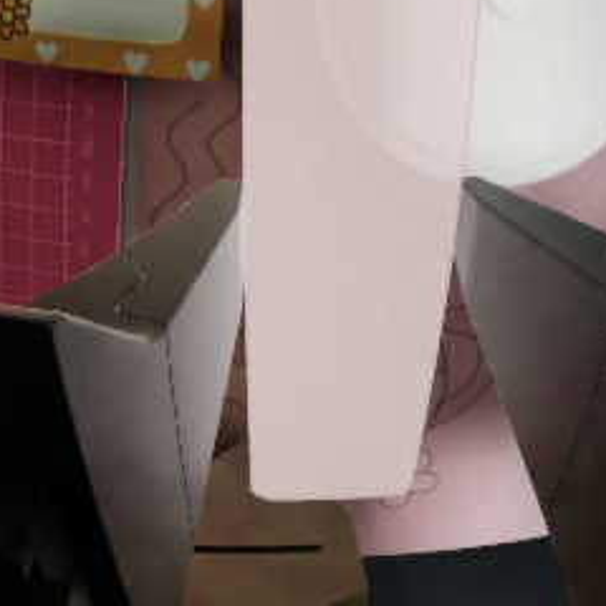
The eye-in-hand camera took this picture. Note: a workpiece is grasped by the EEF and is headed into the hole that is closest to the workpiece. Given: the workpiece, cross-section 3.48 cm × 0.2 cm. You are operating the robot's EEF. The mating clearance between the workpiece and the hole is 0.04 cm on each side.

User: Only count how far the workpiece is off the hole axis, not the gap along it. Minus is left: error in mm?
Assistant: 18.7 mm

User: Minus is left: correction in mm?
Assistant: -18.7 mm

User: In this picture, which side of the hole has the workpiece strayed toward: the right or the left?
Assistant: It has strayed toward the right.

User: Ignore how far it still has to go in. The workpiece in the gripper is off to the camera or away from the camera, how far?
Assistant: To the camera, 6.8 mm.

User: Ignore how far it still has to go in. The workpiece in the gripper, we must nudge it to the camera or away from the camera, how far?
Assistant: Away from the camera, 6.8 mm.

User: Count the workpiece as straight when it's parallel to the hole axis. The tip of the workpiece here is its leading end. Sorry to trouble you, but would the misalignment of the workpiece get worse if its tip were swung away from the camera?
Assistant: Yes

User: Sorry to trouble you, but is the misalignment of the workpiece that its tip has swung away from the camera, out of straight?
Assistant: Yes
